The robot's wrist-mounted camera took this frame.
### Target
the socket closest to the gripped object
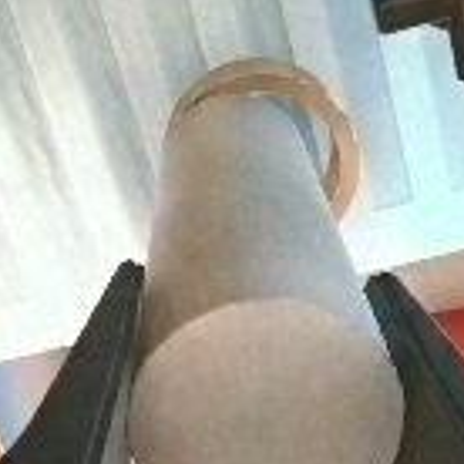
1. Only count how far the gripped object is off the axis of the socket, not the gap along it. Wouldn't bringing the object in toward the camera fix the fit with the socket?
No
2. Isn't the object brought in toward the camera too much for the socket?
Yes
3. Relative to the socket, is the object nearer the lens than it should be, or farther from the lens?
Nearer
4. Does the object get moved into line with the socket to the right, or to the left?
right
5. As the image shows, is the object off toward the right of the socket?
No
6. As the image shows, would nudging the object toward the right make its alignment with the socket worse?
No
